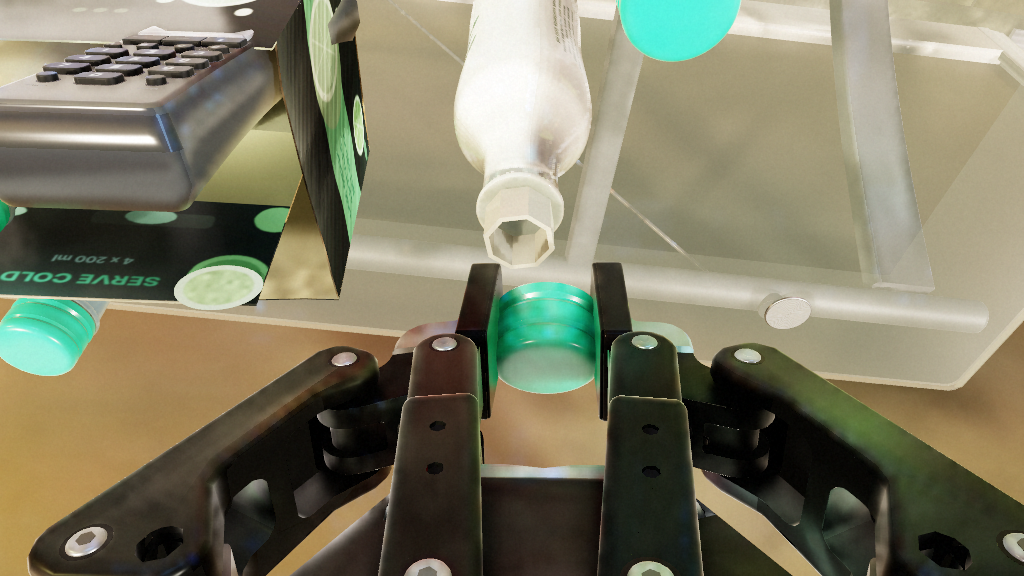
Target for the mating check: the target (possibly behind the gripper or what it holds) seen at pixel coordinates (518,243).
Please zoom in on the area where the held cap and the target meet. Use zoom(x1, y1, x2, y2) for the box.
zoom(420, 110, 710, 400)
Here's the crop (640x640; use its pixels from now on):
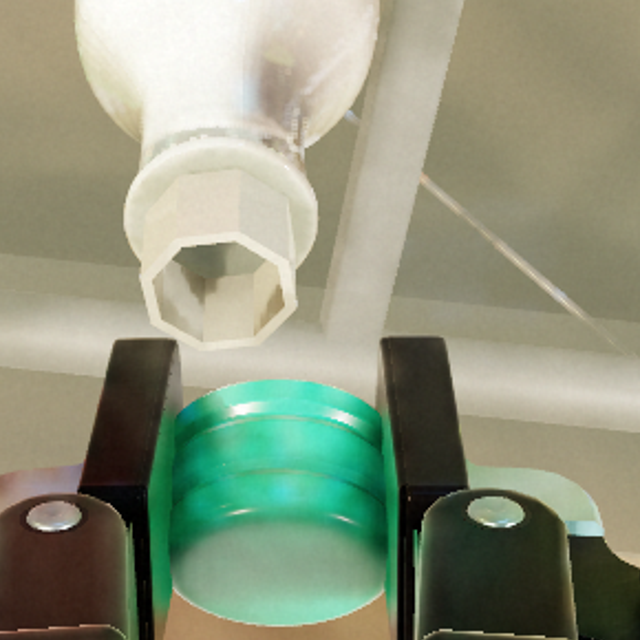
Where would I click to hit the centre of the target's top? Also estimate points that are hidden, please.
[218, 293]
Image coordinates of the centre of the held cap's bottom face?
[278, 445]
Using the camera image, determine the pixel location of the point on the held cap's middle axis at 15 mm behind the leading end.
[278, 562]
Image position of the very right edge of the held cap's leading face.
[393, 446]
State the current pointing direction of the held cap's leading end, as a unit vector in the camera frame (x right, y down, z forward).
[0.03, -0.80, 0.60]
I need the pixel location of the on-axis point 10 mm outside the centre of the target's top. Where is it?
[216, 346]
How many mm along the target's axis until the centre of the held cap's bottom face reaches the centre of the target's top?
30.1 mm
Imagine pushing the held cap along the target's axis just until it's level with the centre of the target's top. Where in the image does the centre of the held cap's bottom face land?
[275, 273]
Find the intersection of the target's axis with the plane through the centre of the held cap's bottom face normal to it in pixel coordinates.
[213, 465]
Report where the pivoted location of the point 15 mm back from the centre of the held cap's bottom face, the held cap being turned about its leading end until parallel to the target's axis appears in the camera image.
[280, 548]
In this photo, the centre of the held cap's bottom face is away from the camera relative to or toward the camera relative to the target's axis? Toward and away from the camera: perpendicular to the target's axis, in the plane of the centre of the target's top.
Toward
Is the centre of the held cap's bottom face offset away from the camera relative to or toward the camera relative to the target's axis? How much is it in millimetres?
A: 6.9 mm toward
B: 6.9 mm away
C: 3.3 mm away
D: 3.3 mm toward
D
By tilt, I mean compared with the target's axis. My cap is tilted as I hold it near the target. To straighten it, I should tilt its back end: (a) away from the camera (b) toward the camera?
b
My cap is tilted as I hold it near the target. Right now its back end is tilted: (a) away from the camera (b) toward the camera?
a
